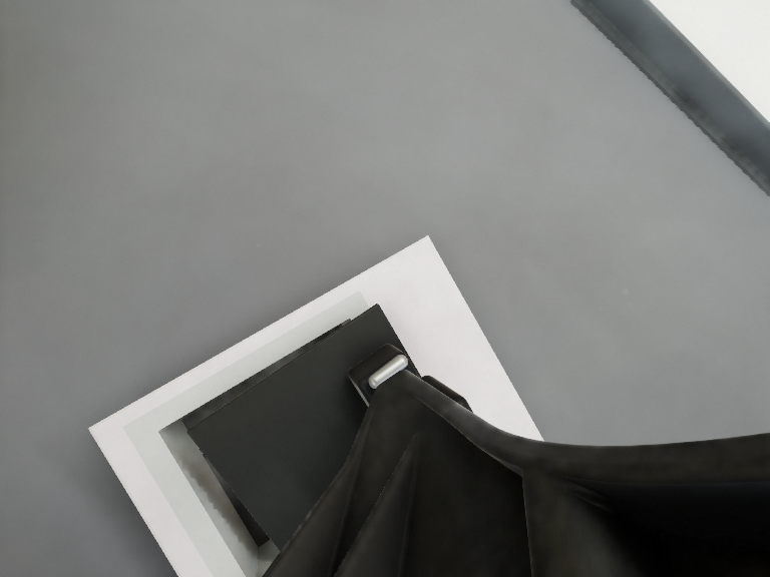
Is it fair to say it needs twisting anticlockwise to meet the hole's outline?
No
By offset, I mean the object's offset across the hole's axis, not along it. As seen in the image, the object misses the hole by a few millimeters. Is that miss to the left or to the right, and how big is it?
To the right, 9.6 mm
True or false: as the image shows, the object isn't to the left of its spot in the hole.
True
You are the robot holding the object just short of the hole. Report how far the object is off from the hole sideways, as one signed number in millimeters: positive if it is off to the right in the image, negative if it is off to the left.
+9.6 mm
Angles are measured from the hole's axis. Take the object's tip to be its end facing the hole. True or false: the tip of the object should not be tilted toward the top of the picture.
True
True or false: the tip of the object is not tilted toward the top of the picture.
False
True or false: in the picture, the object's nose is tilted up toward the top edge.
True
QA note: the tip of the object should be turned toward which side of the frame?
Right
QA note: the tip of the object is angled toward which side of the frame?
Left
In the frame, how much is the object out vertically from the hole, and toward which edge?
6.3 mm, toward the top edge
